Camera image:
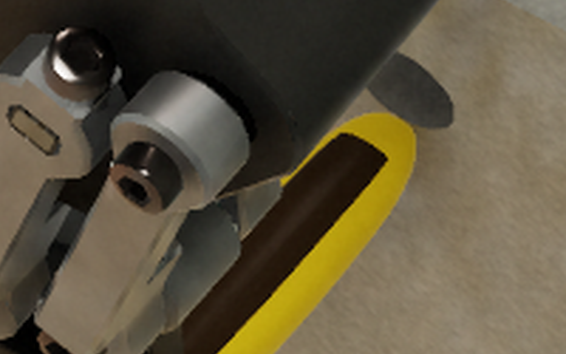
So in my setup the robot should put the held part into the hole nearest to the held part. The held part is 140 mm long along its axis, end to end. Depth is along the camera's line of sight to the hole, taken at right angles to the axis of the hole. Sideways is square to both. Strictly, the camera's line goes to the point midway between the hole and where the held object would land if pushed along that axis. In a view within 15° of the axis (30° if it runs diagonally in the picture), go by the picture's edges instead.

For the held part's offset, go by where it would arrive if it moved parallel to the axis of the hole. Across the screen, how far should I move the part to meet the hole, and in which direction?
2.1 mm to the left
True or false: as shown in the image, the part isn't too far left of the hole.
True
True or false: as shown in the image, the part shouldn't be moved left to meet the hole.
False
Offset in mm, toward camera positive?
-4.6 mm
